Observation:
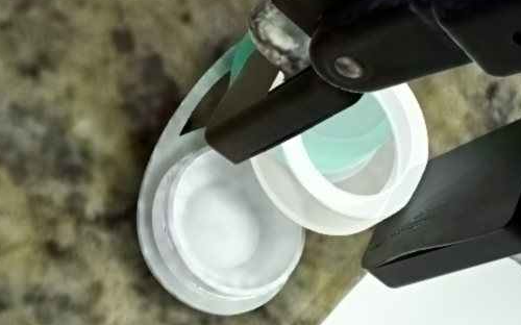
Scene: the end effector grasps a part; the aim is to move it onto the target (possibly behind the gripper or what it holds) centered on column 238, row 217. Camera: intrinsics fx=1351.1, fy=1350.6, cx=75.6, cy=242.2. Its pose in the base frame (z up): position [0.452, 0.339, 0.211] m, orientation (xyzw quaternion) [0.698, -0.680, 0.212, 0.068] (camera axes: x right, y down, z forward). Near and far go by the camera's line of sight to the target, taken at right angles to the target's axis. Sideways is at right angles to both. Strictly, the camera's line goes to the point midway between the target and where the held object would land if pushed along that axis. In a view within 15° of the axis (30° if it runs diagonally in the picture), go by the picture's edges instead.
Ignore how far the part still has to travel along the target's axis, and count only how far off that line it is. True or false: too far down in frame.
False

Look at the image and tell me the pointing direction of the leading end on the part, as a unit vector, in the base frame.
[-0.01, 0.01, -1.00]

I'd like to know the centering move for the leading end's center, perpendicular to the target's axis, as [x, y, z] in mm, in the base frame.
[-12.2, 13.4, 0.0]

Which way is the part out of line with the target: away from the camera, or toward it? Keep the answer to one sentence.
It is out of line away from the camera.

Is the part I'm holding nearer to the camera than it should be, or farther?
It's farther than it should be.

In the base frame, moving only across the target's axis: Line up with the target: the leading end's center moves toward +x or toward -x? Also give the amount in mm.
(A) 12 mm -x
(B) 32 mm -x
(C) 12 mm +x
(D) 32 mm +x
A

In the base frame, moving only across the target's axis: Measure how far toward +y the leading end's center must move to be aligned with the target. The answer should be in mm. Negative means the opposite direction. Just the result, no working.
+13

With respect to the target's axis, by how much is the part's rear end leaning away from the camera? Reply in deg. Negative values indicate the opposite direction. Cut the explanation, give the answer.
+0.7
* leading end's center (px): (326, 145)
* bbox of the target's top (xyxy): [168, 141, 306, 296]
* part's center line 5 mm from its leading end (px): (343, 137)
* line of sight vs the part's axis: 37.6°
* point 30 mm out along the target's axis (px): (337, 175)
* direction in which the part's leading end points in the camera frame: [-0.40, 0.20, 0.90]
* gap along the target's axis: 7 mm
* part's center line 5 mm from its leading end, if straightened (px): (342, 137)
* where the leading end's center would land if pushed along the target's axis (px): (302, 156)
